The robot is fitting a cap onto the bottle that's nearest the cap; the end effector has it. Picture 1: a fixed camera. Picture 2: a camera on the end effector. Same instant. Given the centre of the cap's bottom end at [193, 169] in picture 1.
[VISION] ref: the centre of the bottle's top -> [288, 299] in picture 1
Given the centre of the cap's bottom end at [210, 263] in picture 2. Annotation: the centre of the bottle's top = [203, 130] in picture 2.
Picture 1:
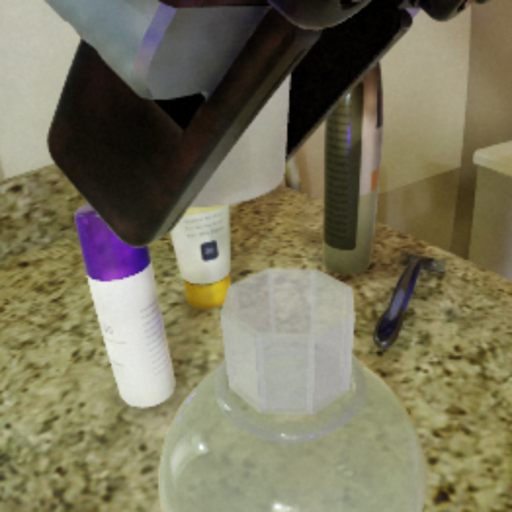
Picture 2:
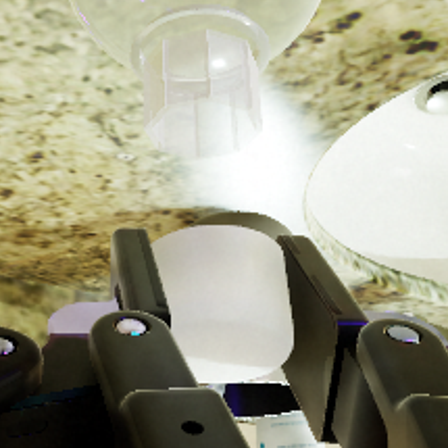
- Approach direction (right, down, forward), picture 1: [0.05, 0.83, 0.56]
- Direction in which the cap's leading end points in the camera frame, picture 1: [-0.06, 0.79, 0.61]
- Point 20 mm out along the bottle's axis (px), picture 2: [209, 224]
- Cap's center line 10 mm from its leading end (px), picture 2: [214, 310]
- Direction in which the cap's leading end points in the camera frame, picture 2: [0.03, -0.78, 0.62]
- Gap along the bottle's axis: 21.2 mm
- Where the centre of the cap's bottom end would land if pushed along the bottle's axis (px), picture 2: [205, 168]
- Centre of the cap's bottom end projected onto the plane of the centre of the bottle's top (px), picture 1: [207, 287]
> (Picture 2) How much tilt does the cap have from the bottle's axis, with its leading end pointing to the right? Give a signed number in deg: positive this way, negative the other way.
-1
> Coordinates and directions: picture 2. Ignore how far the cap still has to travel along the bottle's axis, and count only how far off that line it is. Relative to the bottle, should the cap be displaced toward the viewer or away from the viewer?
Toward the viewer
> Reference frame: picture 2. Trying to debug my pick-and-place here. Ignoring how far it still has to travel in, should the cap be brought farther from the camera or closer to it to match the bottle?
Closer
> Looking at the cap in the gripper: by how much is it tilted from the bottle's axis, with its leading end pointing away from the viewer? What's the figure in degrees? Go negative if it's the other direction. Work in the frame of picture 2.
7
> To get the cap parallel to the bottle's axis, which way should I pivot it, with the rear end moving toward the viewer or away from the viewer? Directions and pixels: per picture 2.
Away
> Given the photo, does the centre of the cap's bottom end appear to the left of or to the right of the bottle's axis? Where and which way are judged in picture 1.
Left
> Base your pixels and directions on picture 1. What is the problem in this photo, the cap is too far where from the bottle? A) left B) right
A
